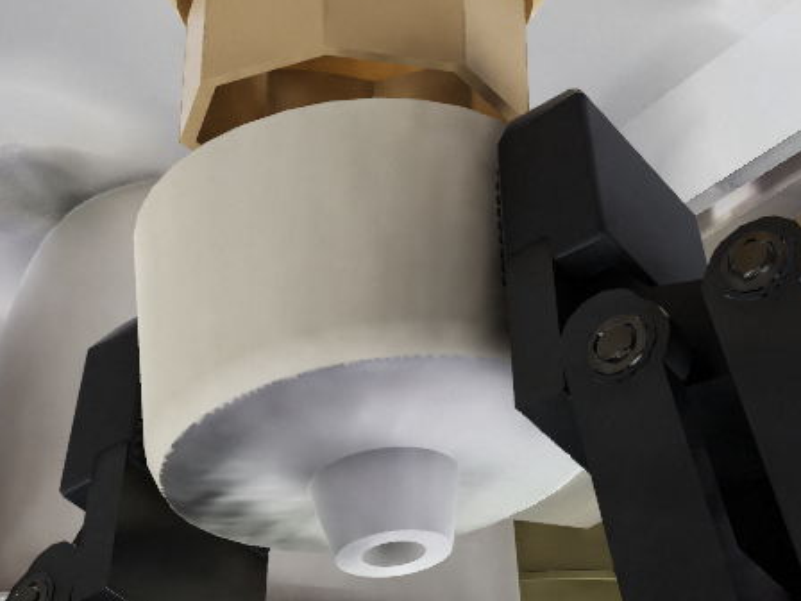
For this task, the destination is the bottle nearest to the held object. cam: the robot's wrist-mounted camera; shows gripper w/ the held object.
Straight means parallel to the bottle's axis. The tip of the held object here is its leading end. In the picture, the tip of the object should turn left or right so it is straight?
right

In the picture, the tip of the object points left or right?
left

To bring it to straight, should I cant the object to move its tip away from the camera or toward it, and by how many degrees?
Tip toward the camera, 10°

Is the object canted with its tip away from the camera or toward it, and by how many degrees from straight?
Tip away from the camera, 10°

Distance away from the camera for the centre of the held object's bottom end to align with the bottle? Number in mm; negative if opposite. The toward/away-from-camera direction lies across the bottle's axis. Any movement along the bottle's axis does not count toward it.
0.1

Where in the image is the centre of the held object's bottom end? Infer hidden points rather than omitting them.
(346, 217)

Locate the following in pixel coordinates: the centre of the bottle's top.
(351, 133)

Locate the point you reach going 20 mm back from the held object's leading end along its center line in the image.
(373, 425)

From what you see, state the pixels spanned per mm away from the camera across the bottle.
5.0

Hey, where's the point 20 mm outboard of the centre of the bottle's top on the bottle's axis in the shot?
(347, 346)

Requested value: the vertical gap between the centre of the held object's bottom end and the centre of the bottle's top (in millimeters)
8.3 mm

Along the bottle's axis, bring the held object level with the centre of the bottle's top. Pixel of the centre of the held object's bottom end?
(347, 132)

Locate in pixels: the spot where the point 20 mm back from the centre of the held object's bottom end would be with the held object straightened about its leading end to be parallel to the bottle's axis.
(342, 441)
